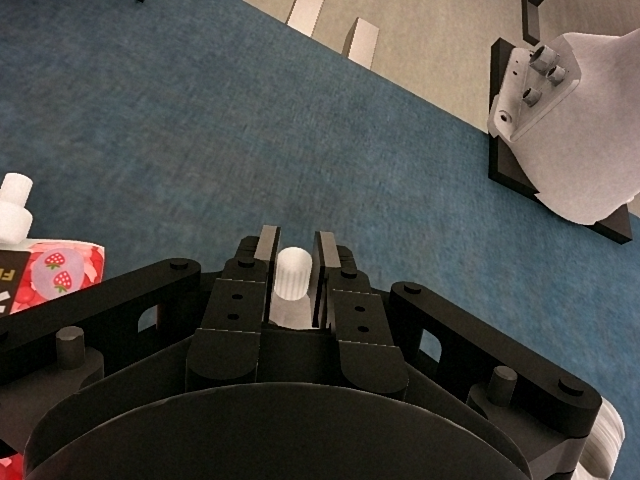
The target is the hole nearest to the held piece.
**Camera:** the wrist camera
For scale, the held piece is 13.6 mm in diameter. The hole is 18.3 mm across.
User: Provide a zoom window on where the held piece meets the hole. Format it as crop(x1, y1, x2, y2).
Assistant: crop(210, 220, 380, 390)
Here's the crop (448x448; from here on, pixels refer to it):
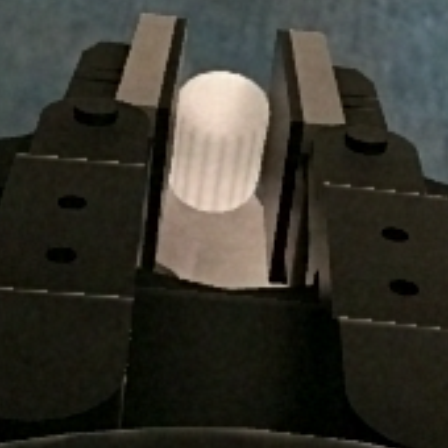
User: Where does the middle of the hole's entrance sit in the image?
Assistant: [141, 253]
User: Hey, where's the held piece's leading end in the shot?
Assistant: [211, 182]
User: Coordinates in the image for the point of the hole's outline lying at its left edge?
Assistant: [84, 244]
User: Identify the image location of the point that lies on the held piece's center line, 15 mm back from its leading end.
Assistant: [221, 115]
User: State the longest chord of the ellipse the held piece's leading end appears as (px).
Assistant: 88 px
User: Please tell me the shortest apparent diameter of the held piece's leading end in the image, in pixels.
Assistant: 67 px
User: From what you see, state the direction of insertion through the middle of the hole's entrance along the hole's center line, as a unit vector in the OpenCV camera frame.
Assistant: [-0.17, 0.79, 0.59]
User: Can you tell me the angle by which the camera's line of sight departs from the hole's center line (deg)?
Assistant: 44 degrees
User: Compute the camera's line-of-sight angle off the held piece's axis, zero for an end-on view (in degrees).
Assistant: 41 degrees
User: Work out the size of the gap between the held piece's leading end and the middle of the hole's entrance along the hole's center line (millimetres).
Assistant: 19.0 mm
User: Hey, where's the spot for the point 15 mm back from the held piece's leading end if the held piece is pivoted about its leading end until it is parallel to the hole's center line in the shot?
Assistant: [224, 108]
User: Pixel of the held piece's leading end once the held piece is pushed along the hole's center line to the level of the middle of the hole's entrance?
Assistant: [196, 266]
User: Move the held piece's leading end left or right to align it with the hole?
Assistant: left
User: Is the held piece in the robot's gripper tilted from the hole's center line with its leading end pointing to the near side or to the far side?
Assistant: far side
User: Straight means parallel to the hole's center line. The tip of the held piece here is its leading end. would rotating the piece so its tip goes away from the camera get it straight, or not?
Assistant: no
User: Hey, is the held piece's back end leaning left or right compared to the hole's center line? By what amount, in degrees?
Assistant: left, 1 degree
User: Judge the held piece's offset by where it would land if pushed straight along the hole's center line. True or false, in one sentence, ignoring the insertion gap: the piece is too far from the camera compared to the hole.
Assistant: False, it is not too far from the camera.
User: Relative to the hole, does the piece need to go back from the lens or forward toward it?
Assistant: Back from the lens, 1.3 mm.
